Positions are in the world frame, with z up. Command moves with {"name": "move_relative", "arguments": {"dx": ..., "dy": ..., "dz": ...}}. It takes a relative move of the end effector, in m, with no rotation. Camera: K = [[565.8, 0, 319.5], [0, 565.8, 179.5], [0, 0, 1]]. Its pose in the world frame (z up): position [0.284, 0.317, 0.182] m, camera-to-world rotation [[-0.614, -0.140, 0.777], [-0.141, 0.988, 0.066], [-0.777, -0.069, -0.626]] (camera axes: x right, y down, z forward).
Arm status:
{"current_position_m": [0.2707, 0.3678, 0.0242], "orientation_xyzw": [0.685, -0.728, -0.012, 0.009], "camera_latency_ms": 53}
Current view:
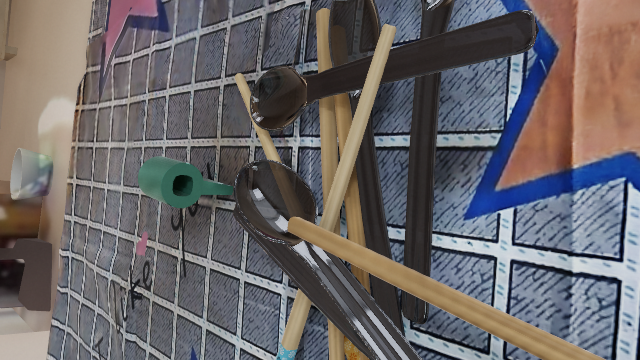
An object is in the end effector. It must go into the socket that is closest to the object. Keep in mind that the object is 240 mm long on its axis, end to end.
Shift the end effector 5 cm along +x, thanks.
{"name": "move_relative", "arguments": {"dx": 0.0500, "dy": 0.0000, "dz": 0.0000}}
